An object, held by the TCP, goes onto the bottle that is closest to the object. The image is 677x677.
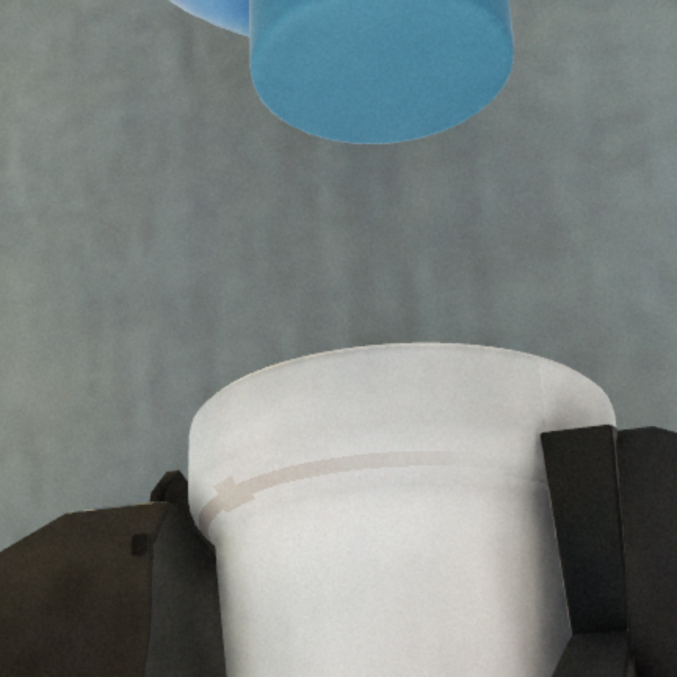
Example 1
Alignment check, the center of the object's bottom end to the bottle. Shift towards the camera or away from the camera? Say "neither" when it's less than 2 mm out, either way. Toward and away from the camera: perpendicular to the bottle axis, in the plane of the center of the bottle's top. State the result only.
Towards

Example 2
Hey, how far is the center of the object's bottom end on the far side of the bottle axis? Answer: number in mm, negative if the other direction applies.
10.1
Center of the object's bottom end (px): (398, 426)
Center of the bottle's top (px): (381, 75)
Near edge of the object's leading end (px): (394, 338)
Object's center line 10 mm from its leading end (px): (408, 591)
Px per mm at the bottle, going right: 17.2
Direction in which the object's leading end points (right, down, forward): [-0.01, -0.91, 0.42]
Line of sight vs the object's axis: 69 degrees
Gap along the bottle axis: 18.1 mm
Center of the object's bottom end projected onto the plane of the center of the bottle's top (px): (385, 167)
